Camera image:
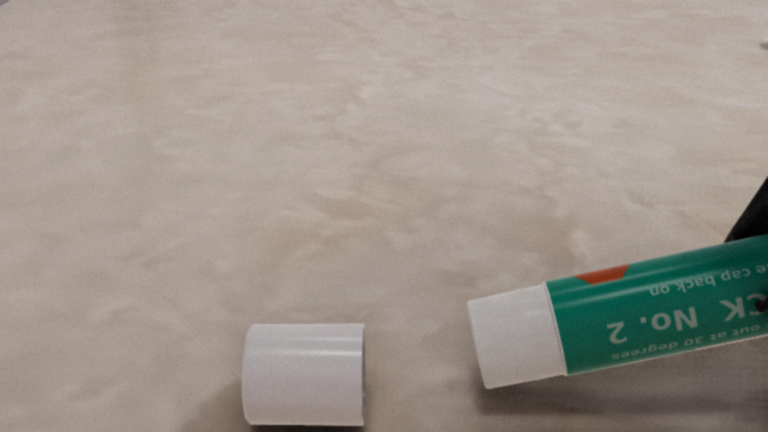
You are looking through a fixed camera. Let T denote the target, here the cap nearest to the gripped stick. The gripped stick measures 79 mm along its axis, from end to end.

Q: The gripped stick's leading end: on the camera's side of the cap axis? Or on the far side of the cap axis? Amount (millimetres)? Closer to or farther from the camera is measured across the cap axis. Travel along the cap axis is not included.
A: Unclear from this view: somewhere between 10.0 mm to the camera's side and 11.0 mm to the far side. A closer look or another angle would help.
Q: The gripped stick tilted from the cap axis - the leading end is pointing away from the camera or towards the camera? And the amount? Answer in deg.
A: Away, 8°
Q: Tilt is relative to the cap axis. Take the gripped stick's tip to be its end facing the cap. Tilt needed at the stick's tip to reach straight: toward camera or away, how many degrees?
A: Toward, 8°
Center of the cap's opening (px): (363, 374)
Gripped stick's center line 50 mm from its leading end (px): (729, 292)
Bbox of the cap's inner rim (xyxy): [361, 326, 365, 423]
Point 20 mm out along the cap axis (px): (467, 374)
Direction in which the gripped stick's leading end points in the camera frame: [-0.97, 0.22, 0.11]
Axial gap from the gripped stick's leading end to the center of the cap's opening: 22.3 mm
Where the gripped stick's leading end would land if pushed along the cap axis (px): (364, 344)
